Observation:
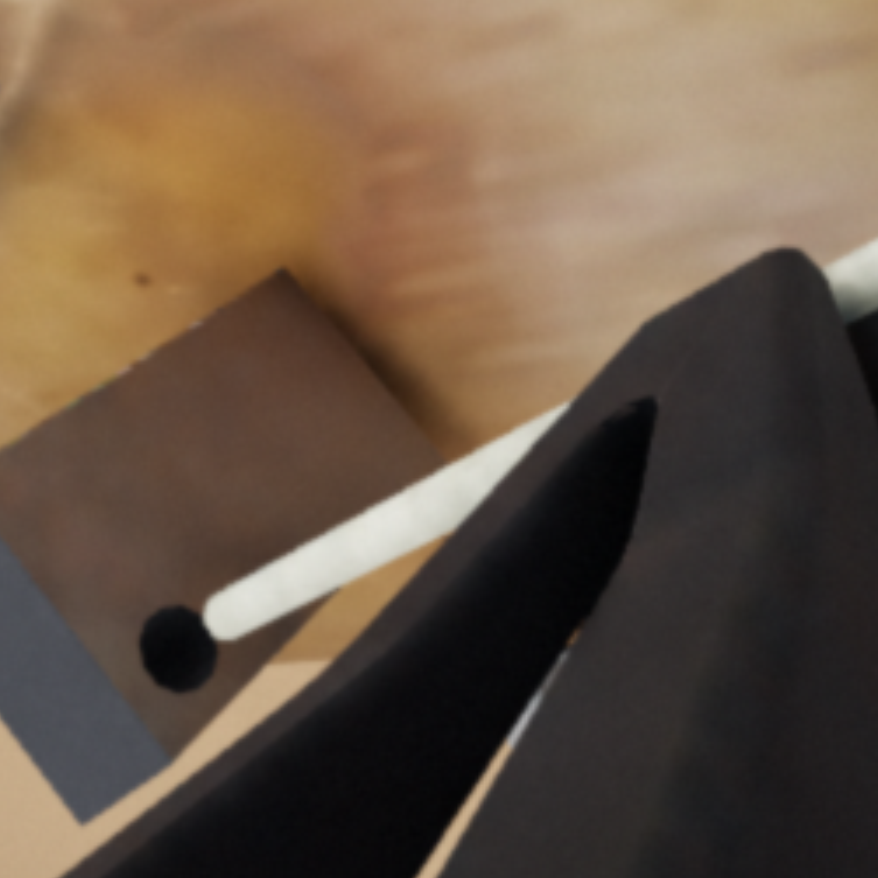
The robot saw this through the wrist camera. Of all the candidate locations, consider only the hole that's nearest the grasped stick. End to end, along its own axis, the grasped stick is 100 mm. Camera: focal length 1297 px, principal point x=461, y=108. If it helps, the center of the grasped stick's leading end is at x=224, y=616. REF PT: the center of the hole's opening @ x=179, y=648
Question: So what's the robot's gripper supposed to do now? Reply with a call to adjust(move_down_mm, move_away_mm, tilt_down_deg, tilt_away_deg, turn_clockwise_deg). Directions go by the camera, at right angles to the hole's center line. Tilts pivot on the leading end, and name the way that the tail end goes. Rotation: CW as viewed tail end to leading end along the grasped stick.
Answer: adjust(-0.3, -0.2, -6, 3, 0)
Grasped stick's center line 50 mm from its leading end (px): x=534, y=453
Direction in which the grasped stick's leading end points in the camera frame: [-0.61, 0.50, 0.62]
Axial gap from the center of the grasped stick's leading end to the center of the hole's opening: 10 mm
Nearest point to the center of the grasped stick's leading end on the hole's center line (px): x=221, y=614
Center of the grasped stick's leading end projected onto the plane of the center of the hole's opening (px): x=182, y=650
